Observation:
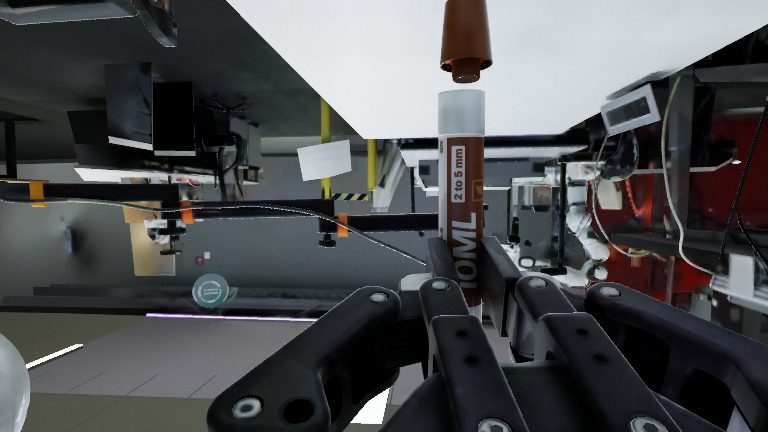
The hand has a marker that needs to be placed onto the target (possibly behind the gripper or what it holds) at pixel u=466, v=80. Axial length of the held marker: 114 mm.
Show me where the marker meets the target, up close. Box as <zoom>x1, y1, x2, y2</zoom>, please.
<zoom>400, 50, 550, 200</zoom>
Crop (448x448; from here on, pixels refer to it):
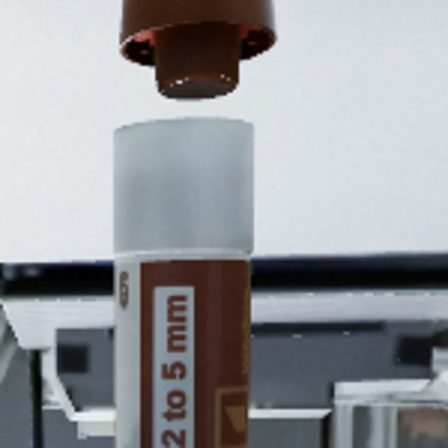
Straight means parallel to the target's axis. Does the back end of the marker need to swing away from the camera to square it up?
No
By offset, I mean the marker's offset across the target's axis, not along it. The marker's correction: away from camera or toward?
Toward the camera.
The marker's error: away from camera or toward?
Away from the camera.
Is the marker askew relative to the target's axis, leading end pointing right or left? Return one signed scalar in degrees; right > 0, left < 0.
1
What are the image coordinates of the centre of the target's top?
[197, 91]
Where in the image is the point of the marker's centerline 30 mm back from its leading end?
[181, 365]
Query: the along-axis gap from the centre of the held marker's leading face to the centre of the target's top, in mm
3.0 mm
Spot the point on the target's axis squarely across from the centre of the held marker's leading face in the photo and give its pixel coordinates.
[197, 115]
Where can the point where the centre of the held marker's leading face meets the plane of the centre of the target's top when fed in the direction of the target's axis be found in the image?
[182, 104]
